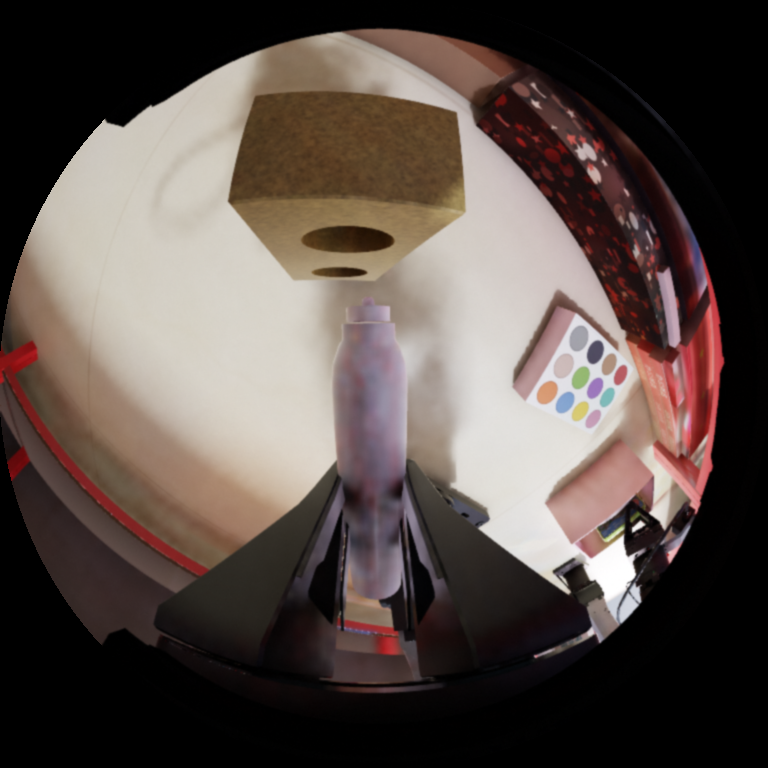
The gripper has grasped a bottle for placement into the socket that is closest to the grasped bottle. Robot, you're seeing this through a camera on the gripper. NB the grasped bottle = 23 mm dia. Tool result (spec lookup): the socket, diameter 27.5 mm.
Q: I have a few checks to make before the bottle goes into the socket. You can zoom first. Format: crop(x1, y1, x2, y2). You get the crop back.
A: crop(220, 140, 580, 500)
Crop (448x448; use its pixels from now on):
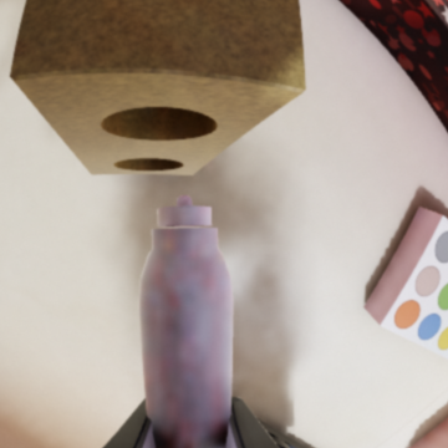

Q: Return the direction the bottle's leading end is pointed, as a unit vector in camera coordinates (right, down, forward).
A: [-0.01, -0.98, -0.22]

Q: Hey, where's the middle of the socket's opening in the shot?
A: [159, 126]

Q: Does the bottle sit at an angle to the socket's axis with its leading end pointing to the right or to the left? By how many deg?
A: 2° left

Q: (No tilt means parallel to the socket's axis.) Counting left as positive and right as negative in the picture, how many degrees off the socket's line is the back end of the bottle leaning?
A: -2°

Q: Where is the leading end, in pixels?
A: [184, 194]

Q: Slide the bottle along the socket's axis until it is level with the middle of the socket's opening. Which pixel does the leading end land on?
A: [185, 126]

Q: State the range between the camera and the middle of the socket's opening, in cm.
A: 8.2 cm

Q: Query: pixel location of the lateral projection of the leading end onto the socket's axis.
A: [157, 194]

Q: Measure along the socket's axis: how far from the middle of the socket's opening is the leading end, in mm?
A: 17 mm

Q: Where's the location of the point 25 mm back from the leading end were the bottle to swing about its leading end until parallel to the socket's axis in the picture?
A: [182, 298]

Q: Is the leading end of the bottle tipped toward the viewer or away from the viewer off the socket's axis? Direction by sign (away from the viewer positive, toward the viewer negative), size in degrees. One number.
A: 1

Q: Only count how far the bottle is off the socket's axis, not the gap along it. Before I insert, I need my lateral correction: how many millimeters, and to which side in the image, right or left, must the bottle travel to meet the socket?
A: 6 mm, left
